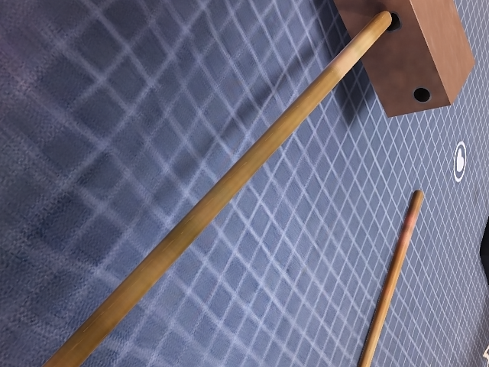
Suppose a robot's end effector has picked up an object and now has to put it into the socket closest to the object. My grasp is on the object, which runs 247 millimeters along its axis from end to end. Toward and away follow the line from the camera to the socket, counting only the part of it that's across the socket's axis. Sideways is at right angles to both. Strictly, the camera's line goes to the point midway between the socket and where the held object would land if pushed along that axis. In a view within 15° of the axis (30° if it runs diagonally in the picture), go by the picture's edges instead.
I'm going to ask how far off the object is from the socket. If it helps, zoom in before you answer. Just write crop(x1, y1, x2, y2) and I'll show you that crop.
crop(330, 0, 430, 100)
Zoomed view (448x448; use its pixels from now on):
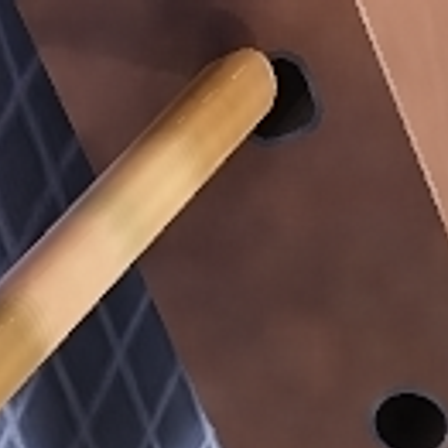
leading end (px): [249, 75]
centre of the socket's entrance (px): [273, 99]
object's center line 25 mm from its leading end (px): [147, 184]
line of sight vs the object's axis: 31°
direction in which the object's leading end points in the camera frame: [0.56, -0.62, 0.55]
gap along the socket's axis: 4.6 mm
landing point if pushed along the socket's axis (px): [266, 56]
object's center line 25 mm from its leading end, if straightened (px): [150, 186]
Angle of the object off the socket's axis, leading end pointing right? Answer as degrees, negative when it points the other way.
1
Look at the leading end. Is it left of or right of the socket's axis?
left
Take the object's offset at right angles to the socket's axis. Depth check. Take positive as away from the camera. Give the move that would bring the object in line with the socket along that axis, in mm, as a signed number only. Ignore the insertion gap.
+3.0
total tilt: 1°
